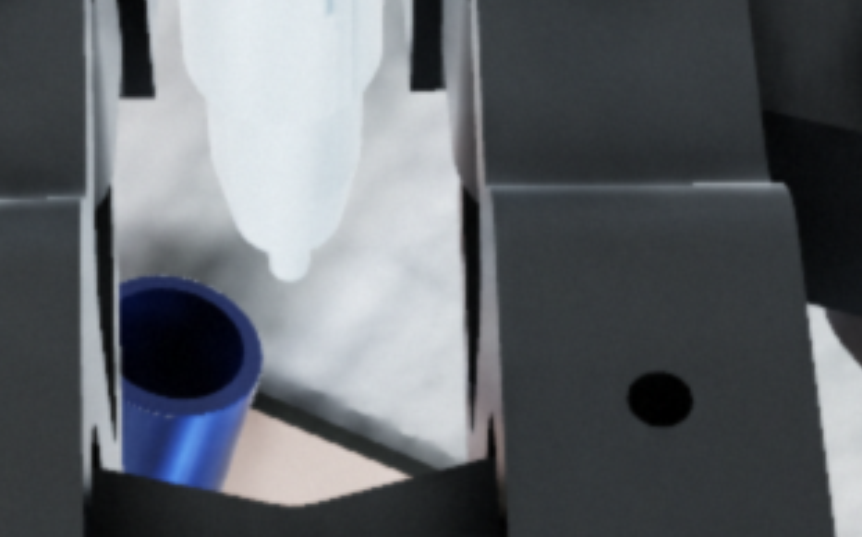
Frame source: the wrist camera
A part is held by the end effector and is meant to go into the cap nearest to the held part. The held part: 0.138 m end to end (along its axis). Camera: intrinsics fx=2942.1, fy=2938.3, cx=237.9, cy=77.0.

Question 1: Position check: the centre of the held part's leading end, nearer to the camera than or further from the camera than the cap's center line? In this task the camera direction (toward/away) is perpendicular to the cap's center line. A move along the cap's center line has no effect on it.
Nearer

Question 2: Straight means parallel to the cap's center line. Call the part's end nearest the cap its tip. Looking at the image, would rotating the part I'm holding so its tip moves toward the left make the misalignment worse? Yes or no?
No

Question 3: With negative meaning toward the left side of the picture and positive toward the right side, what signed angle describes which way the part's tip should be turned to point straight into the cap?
-11°

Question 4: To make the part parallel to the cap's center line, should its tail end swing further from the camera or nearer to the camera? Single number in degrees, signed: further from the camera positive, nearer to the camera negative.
11

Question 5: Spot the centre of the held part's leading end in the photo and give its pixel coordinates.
(289, 265)

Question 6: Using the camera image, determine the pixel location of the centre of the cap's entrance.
(173, 342)

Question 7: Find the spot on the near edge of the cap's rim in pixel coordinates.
(156, 395)

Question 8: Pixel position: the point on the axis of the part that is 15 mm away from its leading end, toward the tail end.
(285, 146)

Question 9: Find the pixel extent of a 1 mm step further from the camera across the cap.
9.3

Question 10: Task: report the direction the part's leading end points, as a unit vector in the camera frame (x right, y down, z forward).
[0.03, 0.62, 0.79]

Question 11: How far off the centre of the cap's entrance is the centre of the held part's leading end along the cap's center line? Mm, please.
14.5 mm

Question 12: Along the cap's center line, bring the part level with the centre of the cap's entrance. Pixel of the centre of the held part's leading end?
(251, 387)

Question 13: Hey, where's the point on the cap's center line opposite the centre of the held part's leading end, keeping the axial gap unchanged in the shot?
(207, 219)

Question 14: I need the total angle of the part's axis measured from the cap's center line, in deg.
15
